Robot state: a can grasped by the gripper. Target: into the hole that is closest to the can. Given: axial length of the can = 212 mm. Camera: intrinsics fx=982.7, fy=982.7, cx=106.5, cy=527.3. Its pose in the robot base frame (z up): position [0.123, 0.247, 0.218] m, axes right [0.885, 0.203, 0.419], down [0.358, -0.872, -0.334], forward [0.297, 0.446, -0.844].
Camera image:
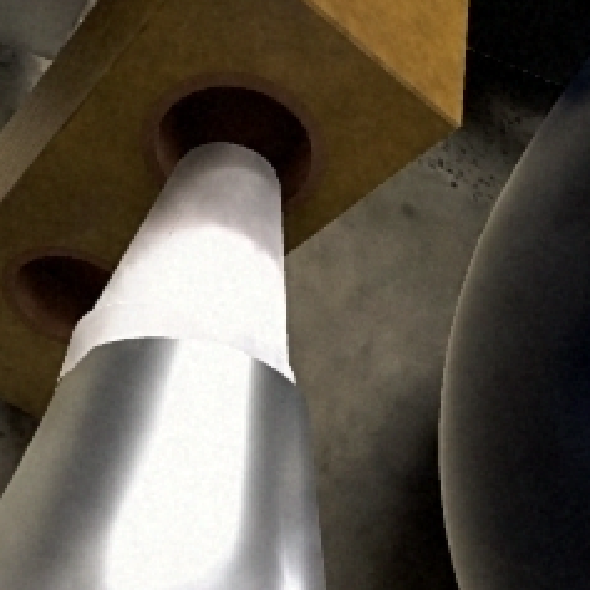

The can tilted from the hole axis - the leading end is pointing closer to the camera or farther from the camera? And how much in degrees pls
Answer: 7 deg closer

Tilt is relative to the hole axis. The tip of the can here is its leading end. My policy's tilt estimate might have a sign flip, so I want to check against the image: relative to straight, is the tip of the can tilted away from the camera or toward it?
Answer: The tip is tilted toward the camera.

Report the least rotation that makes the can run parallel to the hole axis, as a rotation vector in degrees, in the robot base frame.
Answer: [-6, 0, -2]

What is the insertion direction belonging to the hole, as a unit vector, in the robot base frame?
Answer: [0.00, 1.00, 0.00]

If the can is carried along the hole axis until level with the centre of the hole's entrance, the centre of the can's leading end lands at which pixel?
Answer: (234, 145)

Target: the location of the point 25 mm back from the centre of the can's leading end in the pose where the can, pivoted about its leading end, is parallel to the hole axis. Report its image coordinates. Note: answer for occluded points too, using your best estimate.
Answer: (206, 283)

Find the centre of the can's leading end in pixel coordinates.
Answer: (229, 171)

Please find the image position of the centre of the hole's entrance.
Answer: (233, 154)

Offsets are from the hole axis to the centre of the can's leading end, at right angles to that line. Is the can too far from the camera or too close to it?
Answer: Too close to the camera, by 1.9 mm.

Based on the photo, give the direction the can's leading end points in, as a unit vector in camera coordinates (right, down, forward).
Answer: [0.22, -0.92, 0.34]

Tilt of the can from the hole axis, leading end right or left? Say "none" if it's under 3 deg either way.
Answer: none

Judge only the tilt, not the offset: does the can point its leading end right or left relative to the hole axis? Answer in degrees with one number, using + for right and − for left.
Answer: 1
